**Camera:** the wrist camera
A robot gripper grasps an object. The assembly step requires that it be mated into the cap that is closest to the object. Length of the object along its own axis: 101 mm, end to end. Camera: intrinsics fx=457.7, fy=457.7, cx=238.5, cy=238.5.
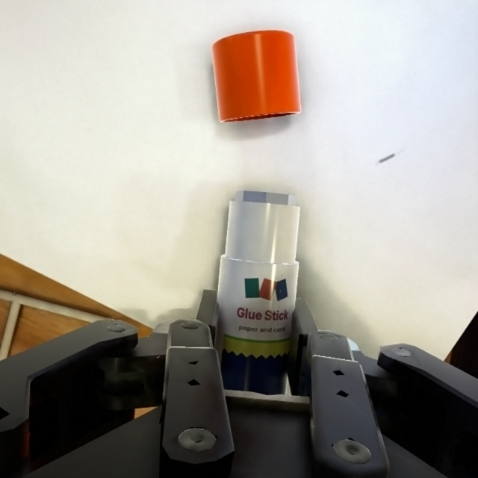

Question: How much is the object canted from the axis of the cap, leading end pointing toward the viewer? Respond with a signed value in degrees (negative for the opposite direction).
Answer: -10

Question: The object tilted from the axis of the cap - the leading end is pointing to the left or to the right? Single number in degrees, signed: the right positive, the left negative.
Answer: +11

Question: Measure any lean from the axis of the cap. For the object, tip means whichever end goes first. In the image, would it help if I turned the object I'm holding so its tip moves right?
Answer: No

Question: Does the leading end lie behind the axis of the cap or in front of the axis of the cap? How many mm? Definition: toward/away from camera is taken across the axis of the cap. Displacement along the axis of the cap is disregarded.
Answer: Unclear from this view: somewhere between 11.0 mm in front and 19.0 mm behind. A closer look or another angle would help.

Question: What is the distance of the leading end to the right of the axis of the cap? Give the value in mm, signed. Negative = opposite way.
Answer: -0.5

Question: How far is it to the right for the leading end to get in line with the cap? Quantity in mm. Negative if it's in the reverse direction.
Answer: +0.5

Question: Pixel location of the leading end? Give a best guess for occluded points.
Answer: (265, 193)

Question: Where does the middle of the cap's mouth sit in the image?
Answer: (260, 117)

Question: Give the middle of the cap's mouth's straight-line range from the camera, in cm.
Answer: 16.1 cm

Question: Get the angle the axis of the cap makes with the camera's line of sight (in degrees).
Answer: 87

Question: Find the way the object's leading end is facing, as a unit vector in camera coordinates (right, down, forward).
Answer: [0.09, -0.99, -0.05]

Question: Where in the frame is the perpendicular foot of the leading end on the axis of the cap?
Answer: (267, 193)

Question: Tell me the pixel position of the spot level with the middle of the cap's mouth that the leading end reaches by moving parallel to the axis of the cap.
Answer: (258, 117)
